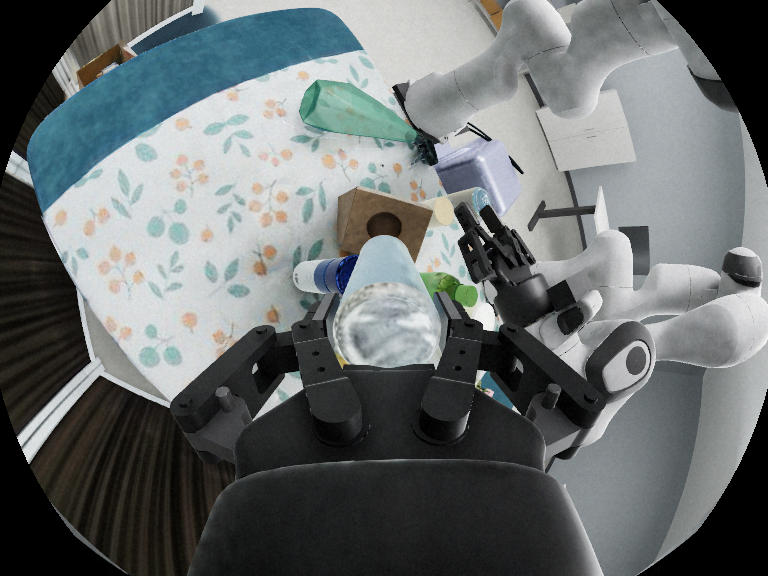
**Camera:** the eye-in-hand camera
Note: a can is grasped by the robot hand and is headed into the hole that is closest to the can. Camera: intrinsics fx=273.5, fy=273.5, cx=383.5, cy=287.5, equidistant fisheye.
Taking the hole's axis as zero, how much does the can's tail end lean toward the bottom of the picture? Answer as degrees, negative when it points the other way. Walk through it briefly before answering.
Leading end at [384, 260]
50 mm back along its center line: [385, 275]
If it were straight, that would be at [384, 281]
The difference has a component of 5.4 px toward the top of the picture
At about 1.11 px/mm, that's 5.4 / 1.11 = 4.9 mm
Its tail end leans asin(4.9 / 50) = 6° that way, so its leading end points toward the bottom of the picture
Answer: -6
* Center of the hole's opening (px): [384, 230]
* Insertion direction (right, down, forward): [-0.01, -0.44, 0.90]
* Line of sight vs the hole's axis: 14 deg
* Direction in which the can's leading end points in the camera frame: [-0.01, -0.35, 0.94]
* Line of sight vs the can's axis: 15 deg

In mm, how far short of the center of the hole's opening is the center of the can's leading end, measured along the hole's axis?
Hard to tell when looking along the axis: about 95 to 135 mm. A look from the side would help.
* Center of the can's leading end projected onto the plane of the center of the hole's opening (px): [383, 230]
